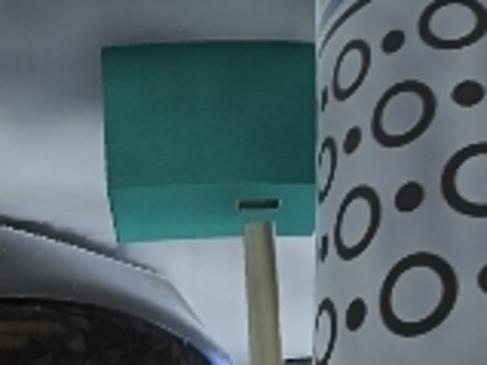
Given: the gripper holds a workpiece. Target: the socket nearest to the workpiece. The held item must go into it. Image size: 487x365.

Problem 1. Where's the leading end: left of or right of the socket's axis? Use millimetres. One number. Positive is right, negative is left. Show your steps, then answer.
Leading end at [258, 224], socket at [258, 205]
Gap along the axis ≈ 6.9 mm
Pushed straight in, it lands at [256, 200]
Its miss has a component of 1.5 px left
Scale that way ≈ 4.19 px/mm
Offset = 1.5 / 4.19 = 0.4 mm
Final answer: -0.4
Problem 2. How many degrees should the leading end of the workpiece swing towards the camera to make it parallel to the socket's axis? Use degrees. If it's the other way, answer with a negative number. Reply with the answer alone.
1
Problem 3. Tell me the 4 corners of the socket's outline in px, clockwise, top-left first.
[238, 200], [279, 200], [277, 209], [236, 210]
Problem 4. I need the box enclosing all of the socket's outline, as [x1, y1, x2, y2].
[236, 200, 279, 210]
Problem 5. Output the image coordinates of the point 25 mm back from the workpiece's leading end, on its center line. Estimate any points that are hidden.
[264, 320]
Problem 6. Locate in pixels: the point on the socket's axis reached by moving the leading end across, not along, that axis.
[260, 229]
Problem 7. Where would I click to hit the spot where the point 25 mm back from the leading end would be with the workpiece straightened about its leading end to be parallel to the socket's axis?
[267, 320]
